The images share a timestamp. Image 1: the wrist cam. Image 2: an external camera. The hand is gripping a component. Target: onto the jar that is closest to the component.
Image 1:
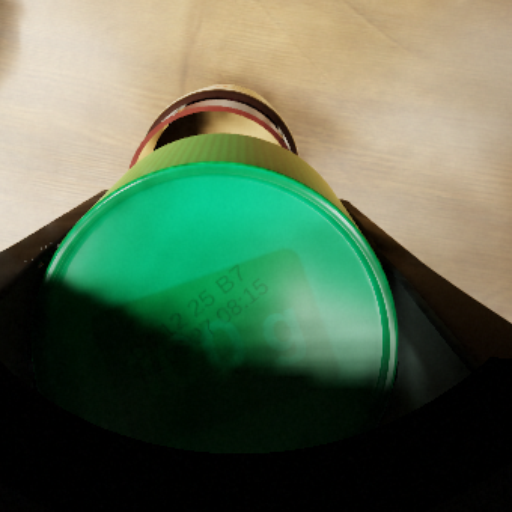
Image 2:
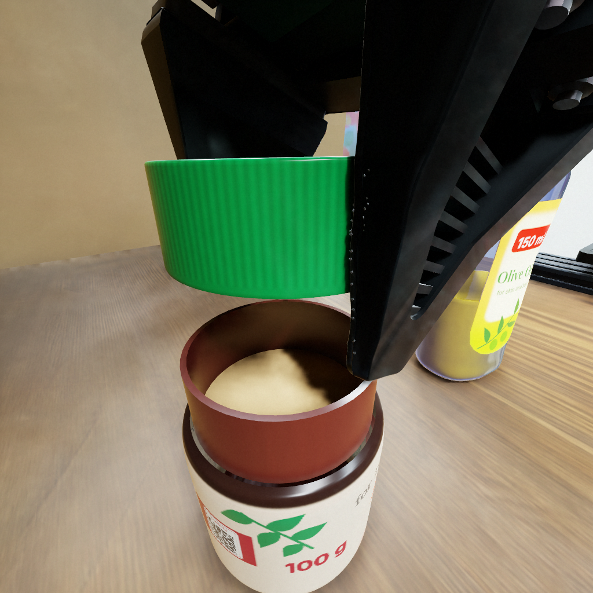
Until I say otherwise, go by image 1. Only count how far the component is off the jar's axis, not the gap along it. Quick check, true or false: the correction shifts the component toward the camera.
True

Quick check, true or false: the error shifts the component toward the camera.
False

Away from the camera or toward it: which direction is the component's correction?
Toward the camera.

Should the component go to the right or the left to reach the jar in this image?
The left

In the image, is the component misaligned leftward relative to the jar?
No
